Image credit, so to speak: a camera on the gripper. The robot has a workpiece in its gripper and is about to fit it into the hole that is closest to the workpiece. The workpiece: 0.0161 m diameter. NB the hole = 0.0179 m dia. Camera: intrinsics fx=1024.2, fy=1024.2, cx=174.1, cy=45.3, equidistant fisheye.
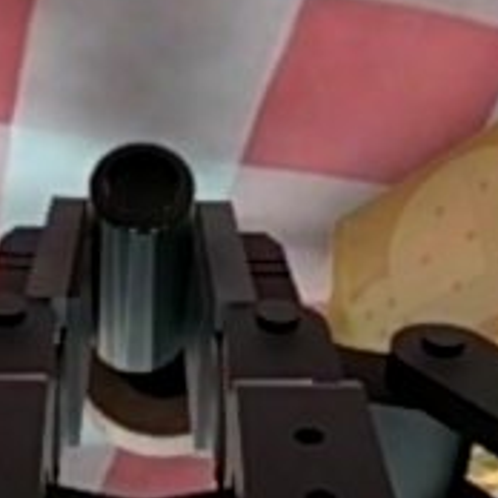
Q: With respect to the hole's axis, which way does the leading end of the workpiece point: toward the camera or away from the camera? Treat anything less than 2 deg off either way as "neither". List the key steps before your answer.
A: If it were straight, the workpiece would be seen about 17° from end-on
It's seen about 25° from end-on
Its tail end leans 25 - 17 = 8° away from the camera, so its leading end points toward the camera
Answer: toward
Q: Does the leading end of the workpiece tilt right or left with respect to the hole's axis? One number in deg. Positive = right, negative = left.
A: 1
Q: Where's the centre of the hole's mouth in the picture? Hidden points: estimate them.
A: (163,349)
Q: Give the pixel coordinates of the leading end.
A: (138,328)
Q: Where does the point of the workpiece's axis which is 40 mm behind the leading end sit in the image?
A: (141,198)
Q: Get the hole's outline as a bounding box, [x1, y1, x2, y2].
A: [113, 302, 214, 397]
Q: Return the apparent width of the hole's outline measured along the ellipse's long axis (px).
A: 101 px
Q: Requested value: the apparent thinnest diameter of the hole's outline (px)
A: 95 px
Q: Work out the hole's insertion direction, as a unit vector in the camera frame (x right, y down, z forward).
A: [-0.04, 0.54, 0.84]
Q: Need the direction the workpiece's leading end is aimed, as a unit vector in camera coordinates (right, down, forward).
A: [-0.04, 0.66, 0.75]
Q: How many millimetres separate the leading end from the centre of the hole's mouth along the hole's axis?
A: 15.2 mm
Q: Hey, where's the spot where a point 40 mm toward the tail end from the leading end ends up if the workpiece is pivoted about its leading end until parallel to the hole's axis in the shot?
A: (141,238)
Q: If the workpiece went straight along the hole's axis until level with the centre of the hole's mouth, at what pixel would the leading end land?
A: (137,352)
